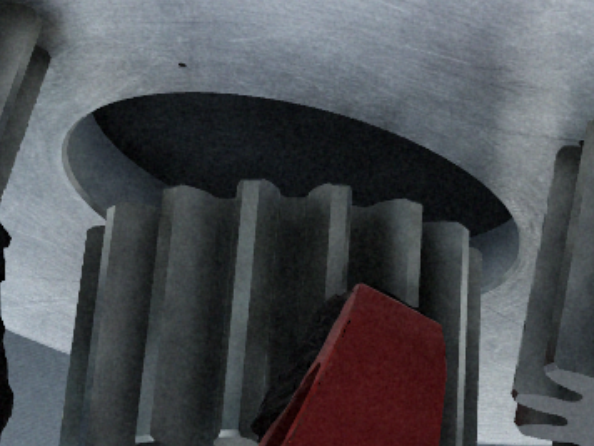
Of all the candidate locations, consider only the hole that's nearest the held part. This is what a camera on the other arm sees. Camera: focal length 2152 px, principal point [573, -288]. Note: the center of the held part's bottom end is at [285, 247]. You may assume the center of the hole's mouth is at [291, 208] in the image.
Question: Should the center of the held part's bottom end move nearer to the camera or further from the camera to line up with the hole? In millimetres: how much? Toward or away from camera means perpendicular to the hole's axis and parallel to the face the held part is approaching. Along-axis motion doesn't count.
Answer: 0 mm

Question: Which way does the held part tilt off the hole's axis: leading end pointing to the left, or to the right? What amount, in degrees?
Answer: 10.1° left

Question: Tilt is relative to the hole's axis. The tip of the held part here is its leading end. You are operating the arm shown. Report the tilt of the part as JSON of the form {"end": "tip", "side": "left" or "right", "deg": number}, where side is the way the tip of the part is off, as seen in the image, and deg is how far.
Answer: {"end": "tip", "side": "left", "deg": 10.1}

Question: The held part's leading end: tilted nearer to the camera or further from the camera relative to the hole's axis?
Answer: Nearer

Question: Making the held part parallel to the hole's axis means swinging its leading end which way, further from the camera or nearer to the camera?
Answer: Further
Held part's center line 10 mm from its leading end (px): [278, 339]
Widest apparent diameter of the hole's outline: 462 px
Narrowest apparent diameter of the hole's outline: 187 px
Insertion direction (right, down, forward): [0.16, -0.78, 0.60]
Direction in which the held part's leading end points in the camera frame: [0.00, -0.84, 0.54]
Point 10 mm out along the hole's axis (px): [268, 294]
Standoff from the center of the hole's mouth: 5 mm
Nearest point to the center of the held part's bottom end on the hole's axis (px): [281, 247]
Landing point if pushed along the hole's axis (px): [296, 208]
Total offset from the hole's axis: 1 mm
